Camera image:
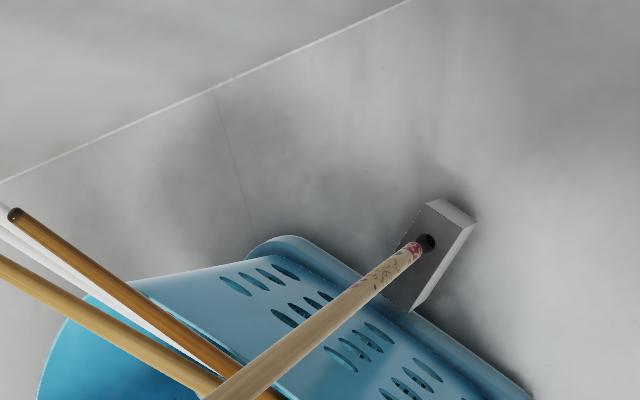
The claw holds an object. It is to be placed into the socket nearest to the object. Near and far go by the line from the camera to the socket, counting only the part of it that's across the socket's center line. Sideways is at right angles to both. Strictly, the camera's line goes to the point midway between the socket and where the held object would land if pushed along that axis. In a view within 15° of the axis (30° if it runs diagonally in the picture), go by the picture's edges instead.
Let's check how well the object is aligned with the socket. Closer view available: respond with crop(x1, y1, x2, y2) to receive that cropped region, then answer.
crop(340, 190, 440, 290)
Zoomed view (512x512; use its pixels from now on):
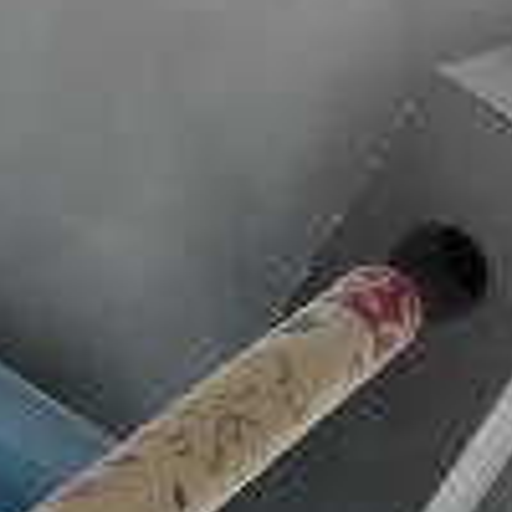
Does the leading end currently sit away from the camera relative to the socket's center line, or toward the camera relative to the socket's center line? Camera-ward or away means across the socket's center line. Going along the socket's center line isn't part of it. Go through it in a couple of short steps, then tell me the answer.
Leading end at (380, 306), socket at (437, 273)
Gap along the axis ≈ 11.9 mm
Pushed straight in, it lands at (421, 286)
Its miss has a component of 19.4 px away from the camera
Scale that way ≈ 11.44 px/mm
Offset = 19.4 / 11.44 = 1.7 mm
So: away
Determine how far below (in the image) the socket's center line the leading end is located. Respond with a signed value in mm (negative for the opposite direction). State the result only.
0.4
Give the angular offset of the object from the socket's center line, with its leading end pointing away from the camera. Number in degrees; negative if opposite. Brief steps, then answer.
Leading end at (380, 306)
50 mm back along its center line: (192, 457)
If it were straight, that would be at (166, 412)
The difference has a component of 2.7 px toward the camera
At about 13.59 px/mm, that's 2.7 / 13.59 = 0.2 mm
Its tail end leans asin(0.2 / 50) = 0° that way
So: 0
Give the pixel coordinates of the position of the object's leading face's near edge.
(419, 287)
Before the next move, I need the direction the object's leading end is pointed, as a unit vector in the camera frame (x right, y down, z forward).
[0.38, -0.14, 0.92]
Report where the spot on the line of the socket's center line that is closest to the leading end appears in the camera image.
(396, 293)
